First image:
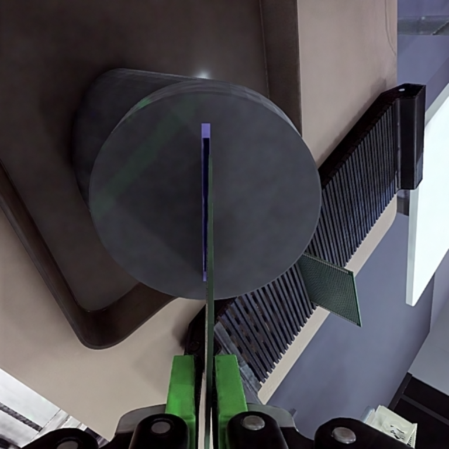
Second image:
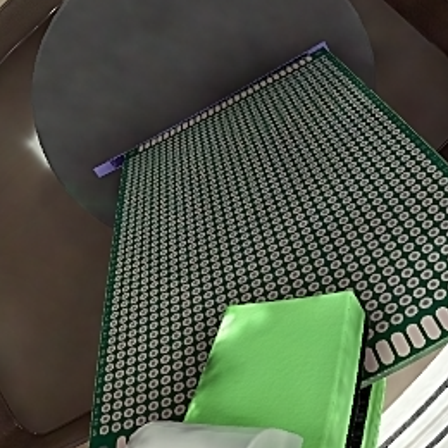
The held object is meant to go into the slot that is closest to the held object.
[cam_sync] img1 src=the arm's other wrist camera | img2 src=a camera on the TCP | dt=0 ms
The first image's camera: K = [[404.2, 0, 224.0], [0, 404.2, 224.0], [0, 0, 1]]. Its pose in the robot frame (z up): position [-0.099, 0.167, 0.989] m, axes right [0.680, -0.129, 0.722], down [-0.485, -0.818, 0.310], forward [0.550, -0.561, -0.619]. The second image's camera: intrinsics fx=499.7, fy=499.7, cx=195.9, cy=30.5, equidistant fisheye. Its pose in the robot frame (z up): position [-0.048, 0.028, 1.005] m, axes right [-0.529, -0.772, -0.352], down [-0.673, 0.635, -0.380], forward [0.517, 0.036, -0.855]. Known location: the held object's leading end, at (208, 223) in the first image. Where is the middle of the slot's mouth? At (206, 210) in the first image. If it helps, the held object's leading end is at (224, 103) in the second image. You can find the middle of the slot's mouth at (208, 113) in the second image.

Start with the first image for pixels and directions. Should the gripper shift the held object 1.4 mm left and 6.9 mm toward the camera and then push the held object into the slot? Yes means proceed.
Yes. It's already straight, so go ahead.
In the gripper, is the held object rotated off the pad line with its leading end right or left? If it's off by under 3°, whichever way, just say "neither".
neither
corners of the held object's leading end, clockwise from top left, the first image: (208, 154), (211, 154), (208, 280), (206, 280)
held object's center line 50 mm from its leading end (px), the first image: (208, 278)
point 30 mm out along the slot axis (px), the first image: (205, 239)
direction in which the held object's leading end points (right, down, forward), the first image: [-0.03, -0.50, 0.87]
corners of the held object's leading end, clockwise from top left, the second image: (125, 152), (323, 46), (325, 49), (127, 155)
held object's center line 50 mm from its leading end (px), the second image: (245, 176)
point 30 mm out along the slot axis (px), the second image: (215, 154)
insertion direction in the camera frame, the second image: [-0.05, -0.26, 0.97]
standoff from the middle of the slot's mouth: 1.6 mm
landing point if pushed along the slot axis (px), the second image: (223, 101)
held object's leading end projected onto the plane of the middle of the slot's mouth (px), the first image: (208, 221)
